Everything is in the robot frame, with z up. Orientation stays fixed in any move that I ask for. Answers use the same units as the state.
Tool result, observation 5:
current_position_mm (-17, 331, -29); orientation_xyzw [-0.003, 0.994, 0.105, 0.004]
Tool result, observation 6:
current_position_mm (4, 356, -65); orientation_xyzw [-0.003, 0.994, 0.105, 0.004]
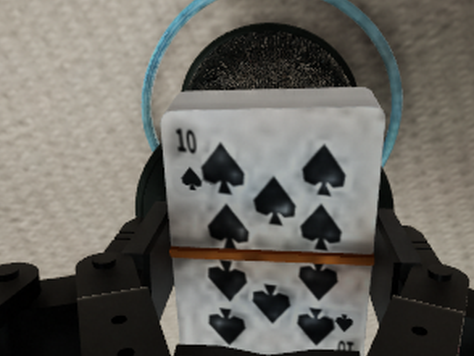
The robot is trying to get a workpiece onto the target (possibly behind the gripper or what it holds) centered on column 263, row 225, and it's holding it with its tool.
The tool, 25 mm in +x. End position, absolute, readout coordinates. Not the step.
(29, 356, -65)
